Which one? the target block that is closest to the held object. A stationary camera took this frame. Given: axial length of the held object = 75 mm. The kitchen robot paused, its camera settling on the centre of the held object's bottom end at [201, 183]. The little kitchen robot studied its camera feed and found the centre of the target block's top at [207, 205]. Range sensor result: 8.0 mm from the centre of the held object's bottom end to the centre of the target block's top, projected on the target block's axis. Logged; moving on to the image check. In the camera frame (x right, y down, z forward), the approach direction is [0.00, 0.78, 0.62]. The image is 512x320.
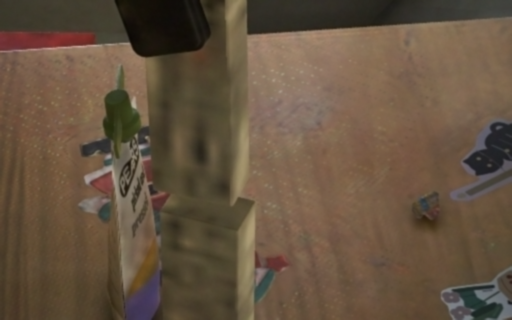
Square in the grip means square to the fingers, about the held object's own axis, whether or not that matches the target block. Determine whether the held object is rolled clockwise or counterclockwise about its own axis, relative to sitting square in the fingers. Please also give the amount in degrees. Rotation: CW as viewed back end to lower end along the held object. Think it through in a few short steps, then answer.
Across its lower end, its midline runs from [161, 175] to [241, 192]
Square in the fingers, that would run from [161, 175] to [241, 192]
So it's rolled about 0°
Answer: 0°
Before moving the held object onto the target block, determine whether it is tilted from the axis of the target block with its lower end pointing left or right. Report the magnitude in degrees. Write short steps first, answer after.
Lower end at [201, 183]
30 mm back along its center line: [197, 100]
If it were straight, that would be at [199, 101]
The difference has a component of 2.6 px left
At about 3.55 px/mm, that's 2.6 / 3.55 = 0.7 mm
Its back end leans asin(0.7 / 30) = 1° that way, so its lower end points right
Answer: right, 1°
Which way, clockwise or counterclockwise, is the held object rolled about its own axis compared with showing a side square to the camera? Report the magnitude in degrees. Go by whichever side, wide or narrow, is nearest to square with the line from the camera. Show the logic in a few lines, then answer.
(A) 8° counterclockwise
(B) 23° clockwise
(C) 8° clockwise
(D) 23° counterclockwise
Across its lower end, its midline runs from [161, 175] to [241, 192]
Square to the camera, that would run from [158, 186] to [244, 181]
So it's rolled about 23° clockwise
Answer: B
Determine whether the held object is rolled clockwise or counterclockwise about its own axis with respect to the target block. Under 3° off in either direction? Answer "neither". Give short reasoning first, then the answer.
Across its lower end, its midline runs from [161, 175] to [241, 192]
Matched to the target block, that would run from [162, 175] to [241, 192]
So it's rolled about 1° counterclockwise
Answer: neither
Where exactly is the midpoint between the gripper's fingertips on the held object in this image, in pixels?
[186, 28]
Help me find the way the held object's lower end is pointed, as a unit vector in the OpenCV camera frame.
[0.02, 0.79, 0.61]
